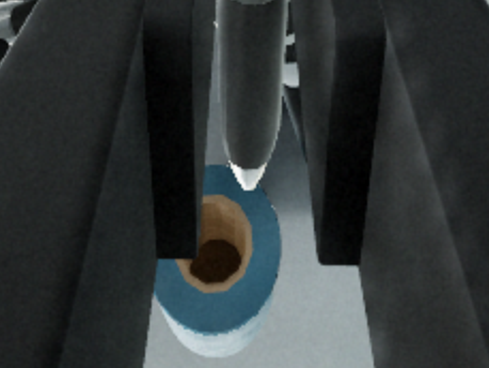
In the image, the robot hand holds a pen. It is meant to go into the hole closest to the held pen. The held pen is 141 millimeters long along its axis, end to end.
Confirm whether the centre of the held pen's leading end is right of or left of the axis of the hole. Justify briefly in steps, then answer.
Leading end at [248, 185], hole at [213, 241]
Gap along the axis ≈ 1.8 mm
Pushed straight in, it lands at [247, 187]
Its miss has a component of 34.4 px right
Scale that way ≈ 5.19 px/mm
Offset = 34.4 / 5.19 = 6.6 mm
Answer: Right

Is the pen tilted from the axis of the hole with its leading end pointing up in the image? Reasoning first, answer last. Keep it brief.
Leading end at [248, 185]
30 mm back along its center line: [250, 90]
If it were straight, that would be at [250, 127]
The difference has a component of 38.1 px up in the image
At about 6.45 px/mm, that's 38.1 / 6.45 = 5.9 mm
Its tail end leans asin(5.9 / 30) = 11° that way, so its leading end points down in the image
Answer: No

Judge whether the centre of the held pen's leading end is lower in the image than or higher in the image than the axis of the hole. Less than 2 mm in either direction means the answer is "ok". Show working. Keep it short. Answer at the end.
Leading end at [248, 185], hole at [213, 241]
Gap along the axis ≈ 1.8 mm
Pushed straight in, it lands at [247, 187]
Its miss has a component of 53.4 px up in the image
Scale that way ≈ 6.3 px/mm
Offset = 53.4 / 6.3 = 8.5 mm
Answer: Higher
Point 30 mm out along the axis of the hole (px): [208, 192]
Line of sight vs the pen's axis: 26 deg
